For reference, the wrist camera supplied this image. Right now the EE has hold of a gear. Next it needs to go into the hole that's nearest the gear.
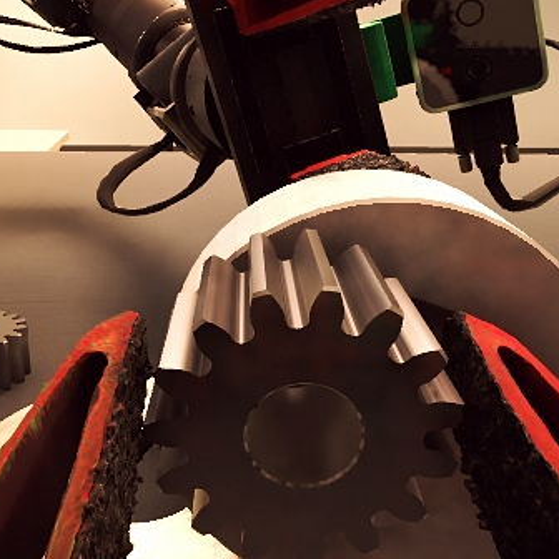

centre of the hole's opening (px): [380, 417]
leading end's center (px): [290, 347]
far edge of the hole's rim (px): [406, 523]
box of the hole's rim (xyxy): [249, 297, 512, 526]
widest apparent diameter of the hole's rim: 264 px
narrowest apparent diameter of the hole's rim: 228 px
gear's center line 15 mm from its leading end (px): [297, 394]
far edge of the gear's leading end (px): [319, 451]
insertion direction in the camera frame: [0.01, -0.28, 0.96]
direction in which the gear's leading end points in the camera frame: [0.01, -0.28, 0.96]
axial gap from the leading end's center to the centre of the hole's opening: 0.3 cm
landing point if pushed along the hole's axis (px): [289, 338]

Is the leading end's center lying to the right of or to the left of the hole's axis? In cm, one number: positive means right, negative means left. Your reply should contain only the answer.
-1.2

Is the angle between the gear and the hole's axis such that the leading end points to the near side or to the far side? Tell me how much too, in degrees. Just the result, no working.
0.1° to the near side

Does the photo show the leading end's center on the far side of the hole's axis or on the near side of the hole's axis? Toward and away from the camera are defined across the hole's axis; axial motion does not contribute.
near side

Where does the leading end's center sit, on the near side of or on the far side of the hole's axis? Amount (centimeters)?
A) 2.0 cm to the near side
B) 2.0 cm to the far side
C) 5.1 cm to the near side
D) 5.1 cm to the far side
A
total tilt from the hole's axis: 0.3°
